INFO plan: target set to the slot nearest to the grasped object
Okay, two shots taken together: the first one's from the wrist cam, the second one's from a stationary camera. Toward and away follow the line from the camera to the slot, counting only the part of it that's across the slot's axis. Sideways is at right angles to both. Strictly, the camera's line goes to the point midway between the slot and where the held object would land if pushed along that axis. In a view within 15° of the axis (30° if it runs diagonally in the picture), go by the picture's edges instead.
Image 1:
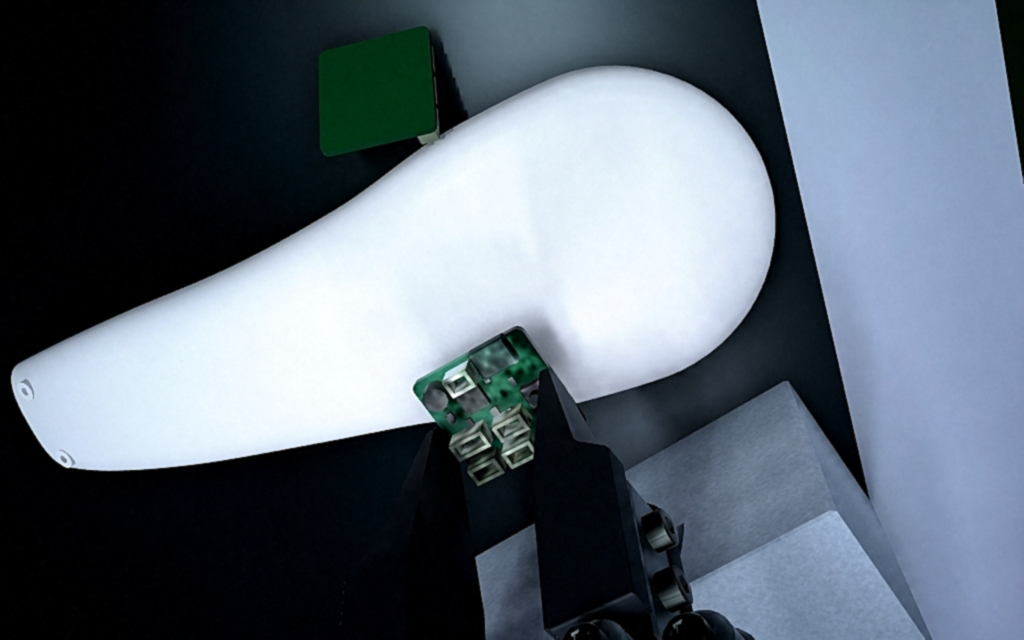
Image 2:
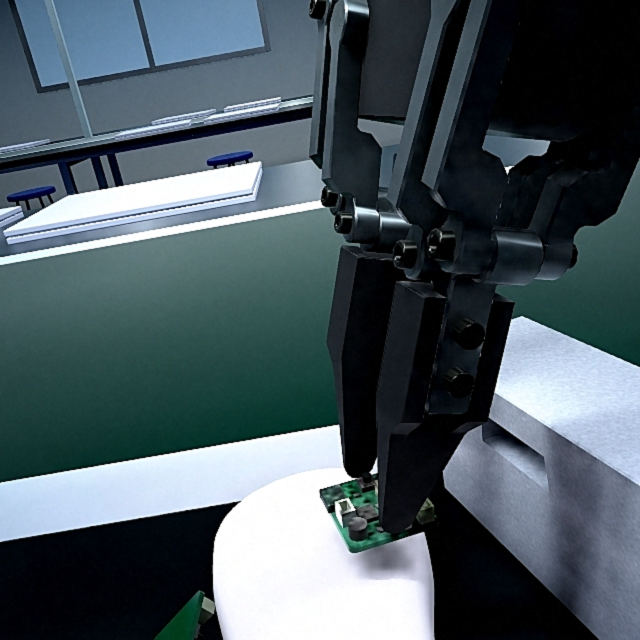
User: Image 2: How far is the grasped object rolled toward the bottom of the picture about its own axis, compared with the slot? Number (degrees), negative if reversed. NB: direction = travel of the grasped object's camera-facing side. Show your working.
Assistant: Across its leading end, its midline runs from (417, 479) to (418, 497)
Matched to the slot, that would run from (417, 478) to (418, 497)
So it's rolled about 2° toward the bottom of the picture
=> 2

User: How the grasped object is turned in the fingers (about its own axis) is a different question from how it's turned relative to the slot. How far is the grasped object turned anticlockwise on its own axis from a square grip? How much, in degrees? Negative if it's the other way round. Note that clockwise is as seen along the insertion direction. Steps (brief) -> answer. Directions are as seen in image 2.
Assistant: Across its leading end, its midline runs from (417, 479) to (418, 497)
Square in the fingers, that would run from (417, 478) to (418, 497)
So it's rolled about 2° clockwise
=> -2

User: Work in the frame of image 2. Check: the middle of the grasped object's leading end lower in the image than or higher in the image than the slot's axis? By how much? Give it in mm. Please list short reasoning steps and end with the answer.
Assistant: Leading end at (417, 488), slot at (512, 449)
Gap along the axis ≈ 28.9 mm
Pushed straight in, it lands at (512, 450)
Its miss has a component of 1.2 px toward the bottom of the picture
Scale that way ≈ 3.92 px/mm
Offset = 1.2 / 3.92 = 0.3 mm
=> 0.3 mm lower
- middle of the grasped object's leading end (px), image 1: (532, 457)
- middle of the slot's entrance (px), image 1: (621, 571)
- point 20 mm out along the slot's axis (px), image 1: (560, 493)
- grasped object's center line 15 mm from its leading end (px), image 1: (487, 394)
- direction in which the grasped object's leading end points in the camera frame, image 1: [0.55, 0.79, 0.29]
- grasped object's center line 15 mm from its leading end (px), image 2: (362, 504)
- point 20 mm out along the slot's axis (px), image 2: (447, 474)
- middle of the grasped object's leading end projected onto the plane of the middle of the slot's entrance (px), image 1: (620, 571)

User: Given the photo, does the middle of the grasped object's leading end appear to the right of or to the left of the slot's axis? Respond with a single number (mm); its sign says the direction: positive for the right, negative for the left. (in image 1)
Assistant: -0.1
